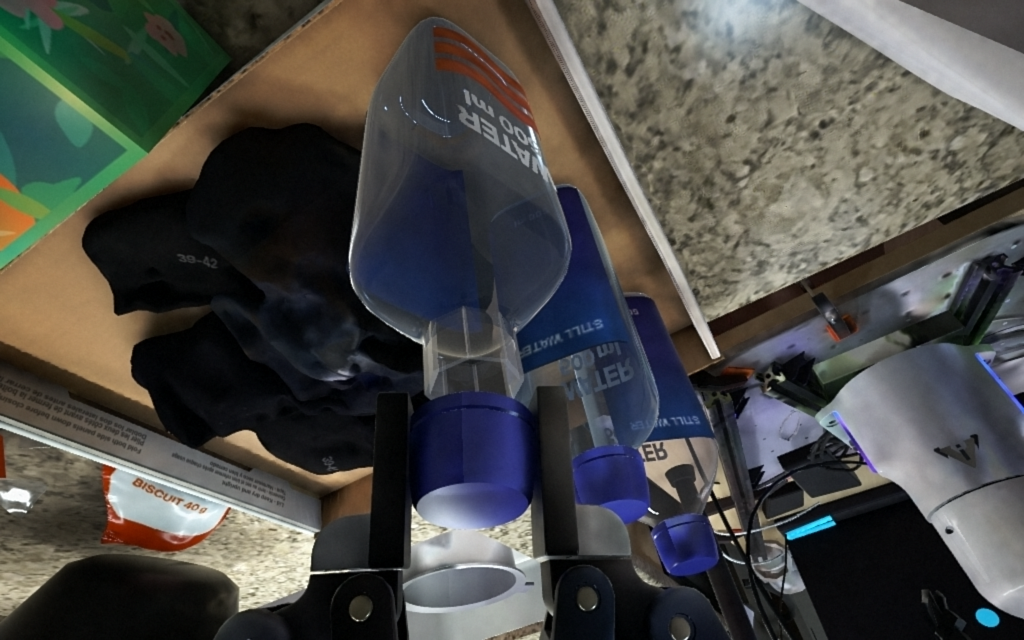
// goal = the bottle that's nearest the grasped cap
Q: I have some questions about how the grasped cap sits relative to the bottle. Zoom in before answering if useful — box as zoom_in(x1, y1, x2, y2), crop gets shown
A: zoom_in(330, 280, 580, 530)
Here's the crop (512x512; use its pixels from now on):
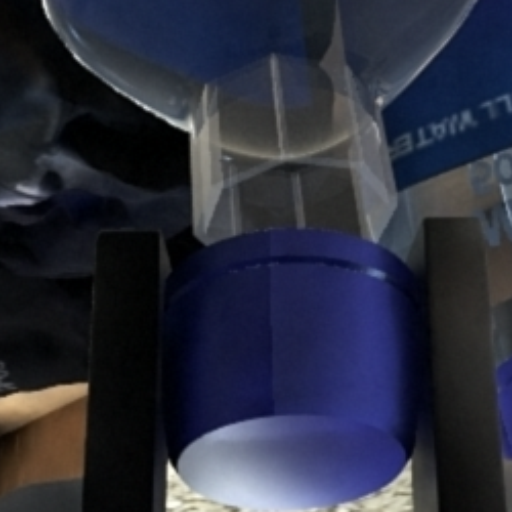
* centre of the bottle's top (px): x=296, y=219
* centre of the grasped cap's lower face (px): x=290, y=295
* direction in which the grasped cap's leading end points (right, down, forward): [-0.06, -0.74, 0.67]
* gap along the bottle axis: 10 mm
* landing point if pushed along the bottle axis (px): x=283, y=232
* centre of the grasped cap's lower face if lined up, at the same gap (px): x=304, y=283
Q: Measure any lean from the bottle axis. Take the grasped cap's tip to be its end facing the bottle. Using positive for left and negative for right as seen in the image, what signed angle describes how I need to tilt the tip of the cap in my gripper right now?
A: 4.9°
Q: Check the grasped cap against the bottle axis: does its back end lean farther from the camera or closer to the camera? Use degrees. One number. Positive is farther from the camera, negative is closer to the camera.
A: +0.9
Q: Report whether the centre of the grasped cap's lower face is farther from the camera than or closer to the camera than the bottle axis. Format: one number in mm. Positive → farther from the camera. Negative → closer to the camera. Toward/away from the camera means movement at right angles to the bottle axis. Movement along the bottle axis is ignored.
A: +2
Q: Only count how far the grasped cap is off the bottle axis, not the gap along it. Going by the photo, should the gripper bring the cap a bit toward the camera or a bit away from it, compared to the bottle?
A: A bit toward the camera, 2 mm.
